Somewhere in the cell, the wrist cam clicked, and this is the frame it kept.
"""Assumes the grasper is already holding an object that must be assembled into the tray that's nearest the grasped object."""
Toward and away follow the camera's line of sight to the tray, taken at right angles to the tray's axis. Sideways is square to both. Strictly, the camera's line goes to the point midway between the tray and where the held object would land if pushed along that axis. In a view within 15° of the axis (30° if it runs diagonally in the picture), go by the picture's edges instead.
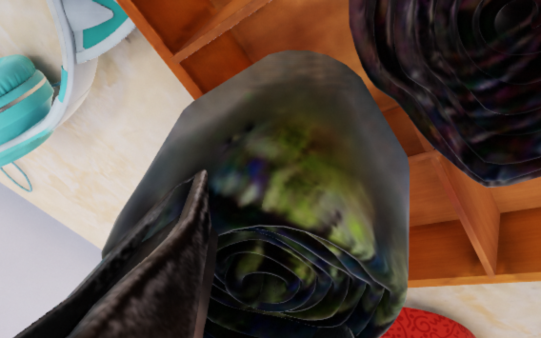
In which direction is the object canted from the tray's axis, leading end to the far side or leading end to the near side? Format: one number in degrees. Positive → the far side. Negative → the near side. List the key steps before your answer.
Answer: Leading end at x=291, y=161
50 mm back along its center line: x=263, y=268
If it were straight, that would be at x=237, y=263
The difference has a component of 5.9 px to the near side
At about 1.57 px/mm, that's 5.9 / 1.57 = 3.8 mm
Its rear end leans asin(3.8 / 50) = 4° that way, so its leading end points to the far side
Answer: 4

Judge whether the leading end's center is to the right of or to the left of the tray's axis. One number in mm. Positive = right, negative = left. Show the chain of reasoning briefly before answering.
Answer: Leading end at x=291, y=161, tray at x=297, y=105
Gap along the axis ≈ 32.4 mm
Pushed straight in, it lands at x=317, y=113
Its miss has a component of 20.9 px right
Scale that way ≈ 2.34 px/mm
Offset = 20.9 / 2.34 = 8.9 mm
Answer: 8.9

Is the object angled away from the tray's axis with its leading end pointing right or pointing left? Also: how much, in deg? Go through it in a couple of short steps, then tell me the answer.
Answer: Leading end at x=291, y=161
50 mm back along its center line: x=263, y=268
If it were straight, that would be at x=237, y=263
The difference has a component of 24.1 px right
At about 3.18 px/mm, that's 24.1 / 3.18 = 7.6 mm
Its rear end leans asin(7.6 / 50) = 9° that way, so its leading end points left
Answer: left, 9°

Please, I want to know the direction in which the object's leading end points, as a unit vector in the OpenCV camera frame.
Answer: [0.21, -0.76, 0.62]
